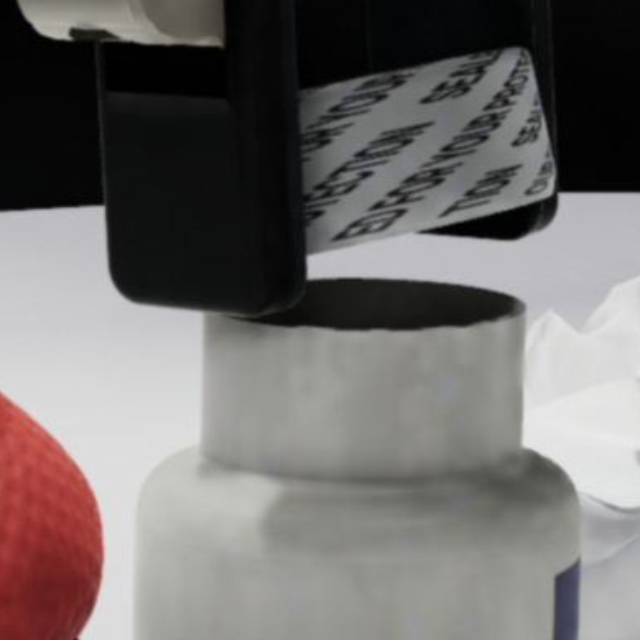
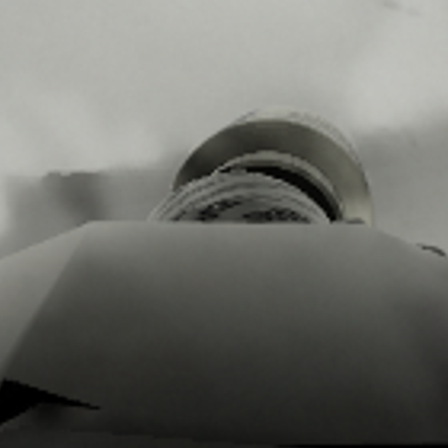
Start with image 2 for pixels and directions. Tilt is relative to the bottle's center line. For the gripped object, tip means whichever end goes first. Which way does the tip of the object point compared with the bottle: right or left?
Left
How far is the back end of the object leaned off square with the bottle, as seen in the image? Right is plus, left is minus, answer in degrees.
6°
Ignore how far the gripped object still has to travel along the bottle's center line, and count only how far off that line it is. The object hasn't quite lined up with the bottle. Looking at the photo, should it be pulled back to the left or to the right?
It should be pulled back to the right.
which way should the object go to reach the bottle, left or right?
right
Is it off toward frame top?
No
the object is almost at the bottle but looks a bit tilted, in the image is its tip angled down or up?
its tip is angled up.
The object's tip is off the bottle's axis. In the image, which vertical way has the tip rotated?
Up
